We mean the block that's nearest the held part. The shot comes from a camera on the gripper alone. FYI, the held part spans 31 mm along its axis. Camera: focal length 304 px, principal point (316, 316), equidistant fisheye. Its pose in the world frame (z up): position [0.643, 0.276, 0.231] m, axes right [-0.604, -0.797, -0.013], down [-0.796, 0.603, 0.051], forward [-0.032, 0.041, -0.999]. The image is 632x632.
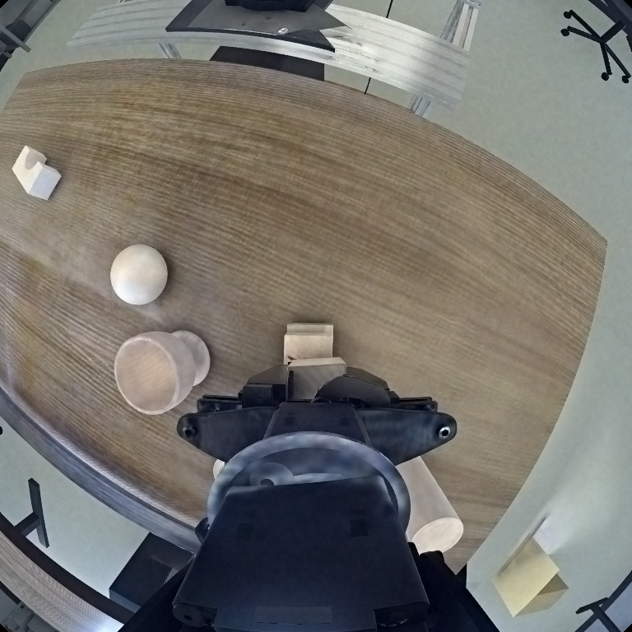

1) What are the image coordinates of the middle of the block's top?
(307, 384)

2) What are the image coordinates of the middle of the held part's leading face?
(316, 383)

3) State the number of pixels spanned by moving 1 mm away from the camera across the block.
1.6

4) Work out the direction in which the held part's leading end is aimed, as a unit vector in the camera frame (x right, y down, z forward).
[0.01, 0.04, 1.00]

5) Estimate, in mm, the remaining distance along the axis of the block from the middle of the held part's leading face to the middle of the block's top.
4 mm

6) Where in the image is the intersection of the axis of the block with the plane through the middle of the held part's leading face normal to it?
(306, 385)

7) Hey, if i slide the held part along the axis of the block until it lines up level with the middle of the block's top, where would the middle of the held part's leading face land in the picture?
(316, 381)

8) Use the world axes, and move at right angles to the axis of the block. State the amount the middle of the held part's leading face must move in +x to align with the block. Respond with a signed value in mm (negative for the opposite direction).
+2

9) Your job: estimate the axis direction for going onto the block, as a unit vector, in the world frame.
[0.00, 0.00, -1.00]

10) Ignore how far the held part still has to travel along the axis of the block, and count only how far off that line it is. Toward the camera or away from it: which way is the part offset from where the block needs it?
Toward

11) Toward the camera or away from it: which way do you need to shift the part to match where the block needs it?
Away

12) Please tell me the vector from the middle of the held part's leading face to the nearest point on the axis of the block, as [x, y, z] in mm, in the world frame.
[1.9, 5.6, 0.0]

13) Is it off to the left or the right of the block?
right

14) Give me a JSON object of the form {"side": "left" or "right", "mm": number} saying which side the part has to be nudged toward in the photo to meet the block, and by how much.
{"side": "left", "mm": 5}

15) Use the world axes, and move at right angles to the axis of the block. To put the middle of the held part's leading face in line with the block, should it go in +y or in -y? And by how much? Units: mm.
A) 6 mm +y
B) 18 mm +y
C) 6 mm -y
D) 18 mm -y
A
